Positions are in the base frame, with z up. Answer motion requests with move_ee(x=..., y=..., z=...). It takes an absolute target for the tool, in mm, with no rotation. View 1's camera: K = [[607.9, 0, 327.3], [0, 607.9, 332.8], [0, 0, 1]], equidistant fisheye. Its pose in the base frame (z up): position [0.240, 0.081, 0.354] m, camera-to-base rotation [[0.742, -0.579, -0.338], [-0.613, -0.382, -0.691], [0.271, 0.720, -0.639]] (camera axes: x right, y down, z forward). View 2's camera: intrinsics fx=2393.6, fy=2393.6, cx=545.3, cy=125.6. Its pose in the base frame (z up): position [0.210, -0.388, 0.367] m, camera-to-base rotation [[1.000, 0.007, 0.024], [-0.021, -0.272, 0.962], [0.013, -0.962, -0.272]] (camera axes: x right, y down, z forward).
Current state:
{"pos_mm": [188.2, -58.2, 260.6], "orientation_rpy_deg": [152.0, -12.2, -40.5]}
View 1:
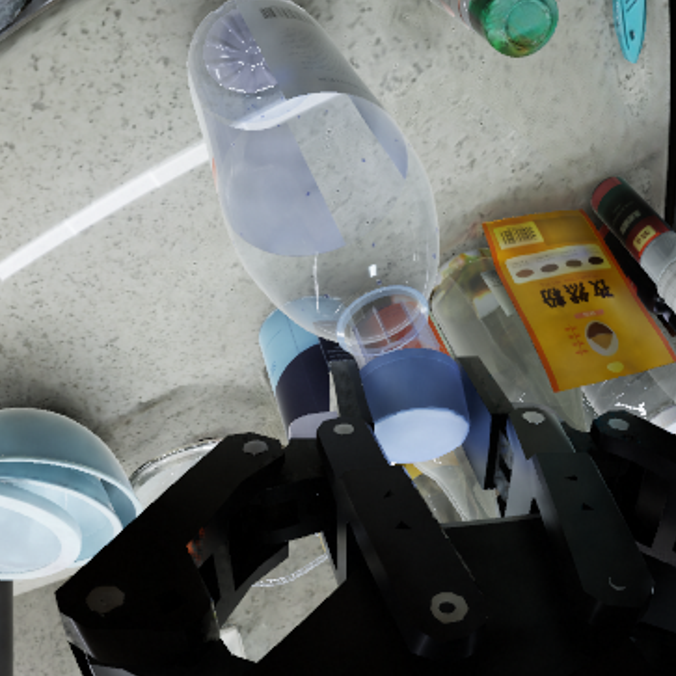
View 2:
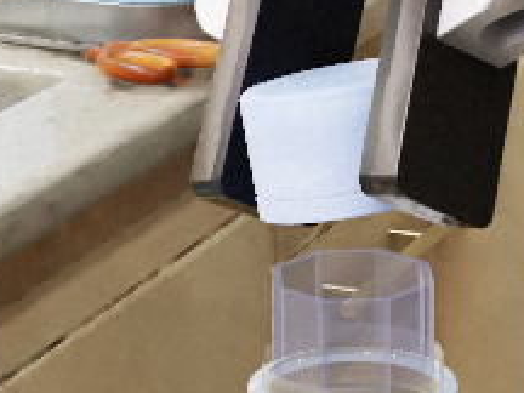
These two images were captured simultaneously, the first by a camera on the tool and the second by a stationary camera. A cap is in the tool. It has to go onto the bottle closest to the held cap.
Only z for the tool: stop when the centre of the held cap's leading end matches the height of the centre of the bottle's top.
move_ee(x=188.2, y=-58.2, z=250.9)
